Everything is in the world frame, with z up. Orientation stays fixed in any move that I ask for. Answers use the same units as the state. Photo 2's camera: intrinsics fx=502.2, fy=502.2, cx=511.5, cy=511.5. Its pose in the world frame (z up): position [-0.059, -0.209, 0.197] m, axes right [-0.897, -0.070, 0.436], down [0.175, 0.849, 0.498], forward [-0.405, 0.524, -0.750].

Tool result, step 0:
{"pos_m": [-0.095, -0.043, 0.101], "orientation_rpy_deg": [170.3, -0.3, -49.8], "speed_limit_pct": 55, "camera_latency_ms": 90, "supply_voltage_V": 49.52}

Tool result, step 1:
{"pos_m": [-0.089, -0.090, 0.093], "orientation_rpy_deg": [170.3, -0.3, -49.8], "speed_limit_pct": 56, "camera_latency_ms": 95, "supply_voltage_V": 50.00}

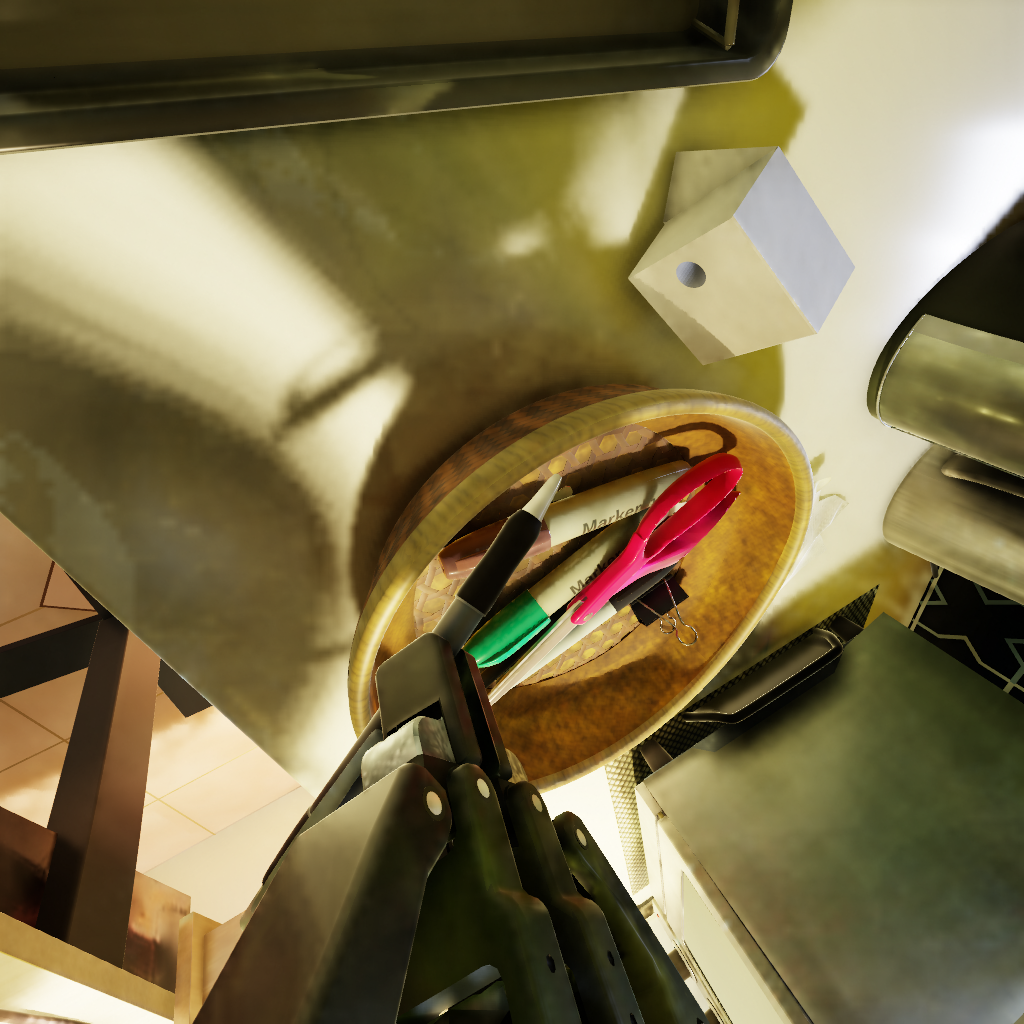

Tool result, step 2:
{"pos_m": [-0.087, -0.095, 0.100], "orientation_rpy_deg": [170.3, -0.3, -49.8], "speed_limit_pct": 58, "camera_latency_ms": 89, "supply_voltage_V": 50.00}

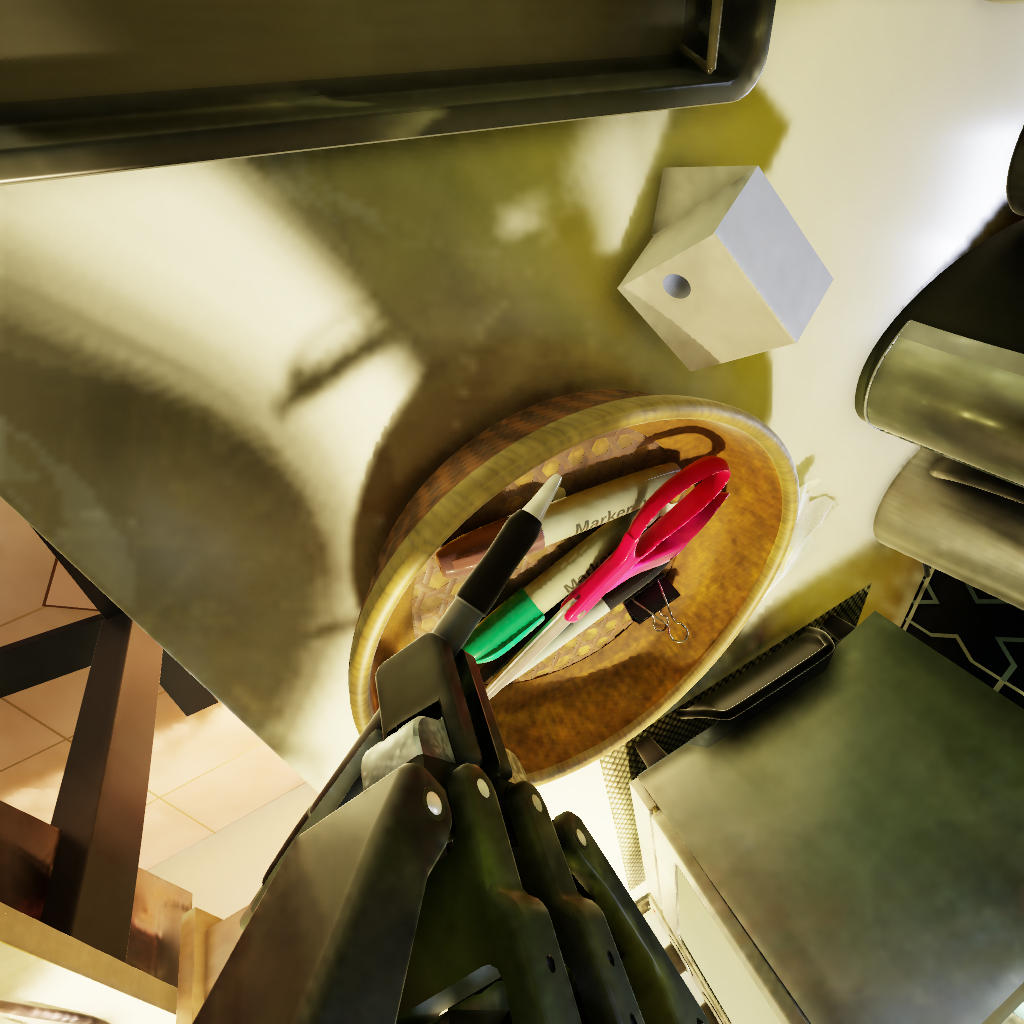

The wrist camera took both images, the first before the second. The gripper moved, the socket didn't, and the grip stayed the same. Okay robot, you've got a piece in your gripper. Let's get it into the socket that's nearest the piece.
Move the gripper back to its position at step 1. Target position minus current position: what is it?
[-0.002, 0.005, -0.007]
